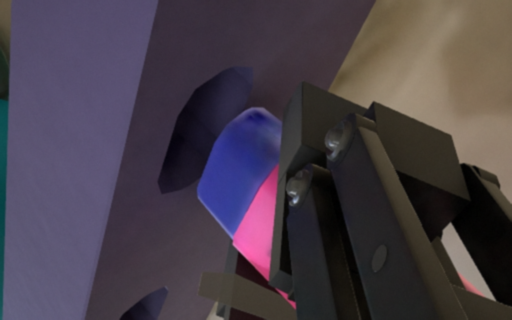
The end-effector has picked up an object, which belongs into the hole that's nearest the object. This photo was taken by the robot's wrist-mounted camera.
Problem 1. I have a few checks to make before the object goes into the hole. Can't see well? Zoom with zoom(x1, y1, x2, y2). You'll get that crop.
zoom(100, 0, 370, 270)
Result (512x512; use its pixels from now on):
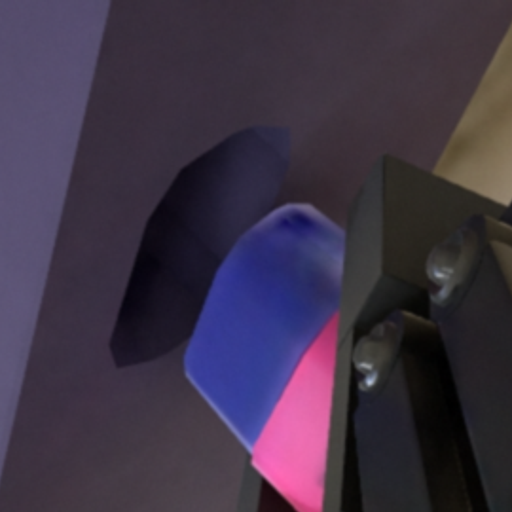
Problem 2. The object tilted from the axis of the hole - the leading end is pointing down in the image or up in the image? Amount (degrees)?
Down, 0.2 deg
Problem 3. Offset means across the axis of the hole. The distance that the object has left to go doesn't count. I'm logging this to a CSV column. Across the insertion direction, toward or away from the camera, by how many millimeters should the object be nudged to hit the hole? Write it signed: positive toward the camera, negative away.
7.8
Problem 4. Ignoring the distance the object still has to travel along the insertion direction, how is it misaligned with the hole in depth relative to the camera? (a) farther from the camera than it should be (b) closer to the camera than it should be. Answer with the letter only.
a
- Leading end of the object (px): (245, 292)
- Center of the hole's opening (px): (199, 253)
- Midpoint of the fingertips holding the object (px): (370, 352)
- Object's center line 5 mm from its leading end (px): (280, 326)
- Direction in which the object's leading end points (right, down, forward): [-0.68, -0.66, 0.32]
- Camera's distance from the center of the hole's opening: 10.0 cm
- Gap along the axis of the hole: 2.8 mm
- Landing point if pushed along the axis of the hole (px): (226, 274)
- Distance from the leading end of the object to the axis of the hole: 7.8 mm
